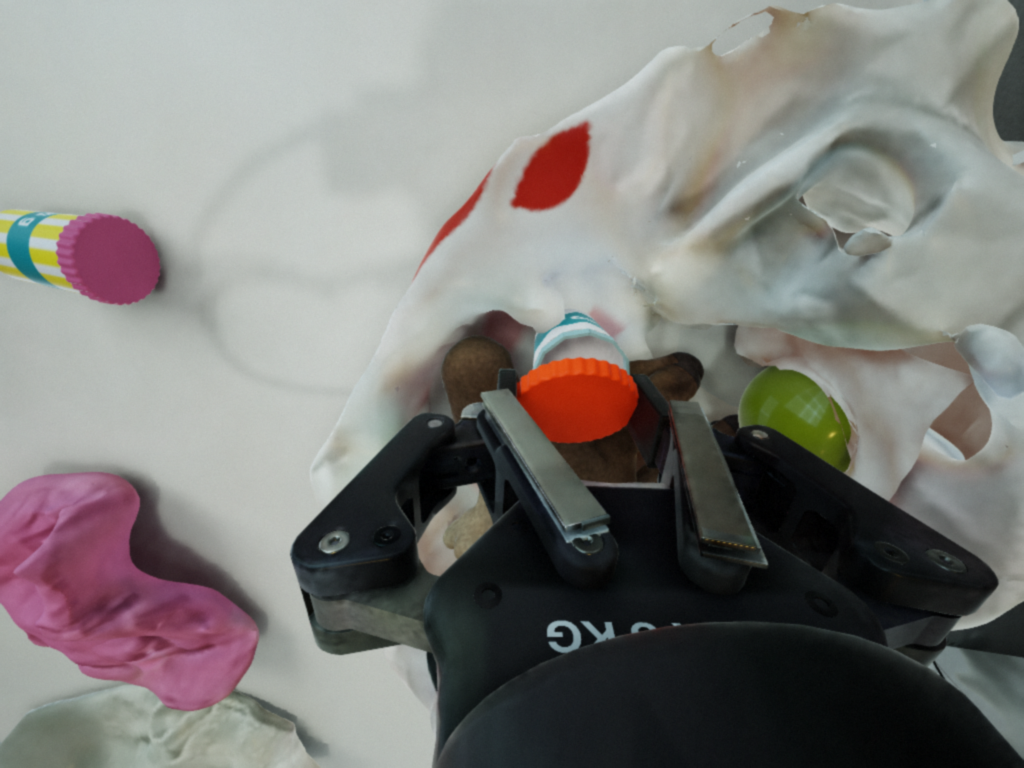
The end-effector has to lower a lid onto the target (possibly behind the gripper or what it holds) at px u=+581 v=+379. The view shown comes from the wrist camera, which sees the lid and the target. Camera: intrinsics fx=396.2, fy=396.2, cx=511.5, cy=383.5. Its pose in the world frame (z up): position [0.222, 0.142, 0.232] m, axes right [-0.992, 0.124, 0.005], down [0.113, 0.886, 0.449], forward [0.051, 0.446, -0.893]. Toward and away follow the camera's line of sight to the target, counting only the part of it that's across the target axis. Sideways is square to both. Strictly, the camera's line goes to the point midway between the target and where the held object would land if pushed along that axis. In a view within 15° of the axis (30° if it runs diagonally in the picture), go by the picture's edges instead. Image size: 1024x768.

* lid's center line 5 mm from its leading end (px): (573, 407)
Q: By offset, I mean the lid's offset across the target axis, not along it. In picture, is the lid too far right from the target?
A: No
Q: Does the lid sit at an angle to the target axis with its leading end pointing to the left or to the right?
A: right
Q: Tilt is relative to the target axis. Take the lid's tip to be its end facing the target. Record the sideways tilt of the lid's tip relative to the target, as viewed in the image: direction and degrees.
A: Right, 9.6°
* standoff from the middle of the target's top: 20.4 mm
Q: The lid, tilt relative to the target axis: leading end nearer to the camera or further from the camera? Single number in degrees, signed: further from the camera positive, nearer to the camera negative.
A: -23.8
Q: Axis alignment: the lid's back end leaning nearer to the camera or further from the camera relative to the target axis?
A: further
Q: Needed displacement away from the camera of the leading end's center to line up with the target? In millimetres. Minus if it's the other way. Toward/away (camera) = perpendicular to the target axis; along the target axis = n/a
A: 3.8
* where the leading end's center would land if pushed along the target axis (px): (566, 376)
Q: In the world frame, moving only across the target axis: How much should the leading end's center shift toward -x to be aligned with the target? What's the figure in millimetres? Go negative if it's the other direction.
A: 6.9
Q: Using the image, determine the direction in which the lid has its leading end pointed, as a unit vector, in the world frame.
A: [-0.07, -0.43, -0.90]
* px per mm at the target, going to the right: 2.2
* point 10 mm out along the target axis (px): (585, 388)
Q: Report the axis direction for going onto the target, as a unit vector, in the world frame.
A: [0.00, 0.00, -1.00]
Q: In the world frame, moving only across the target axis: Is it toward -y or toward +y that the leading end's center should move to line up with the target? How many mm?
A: +y, 2.3 mm
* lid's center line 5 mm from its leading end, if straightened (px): (574, 403)
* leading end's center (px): (572, 397)
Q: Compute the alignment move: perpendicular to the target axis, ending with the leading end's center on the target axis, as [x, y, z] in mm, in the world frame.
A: [-6.9, 2.3, 0.0]
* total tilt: 25.6 degrees
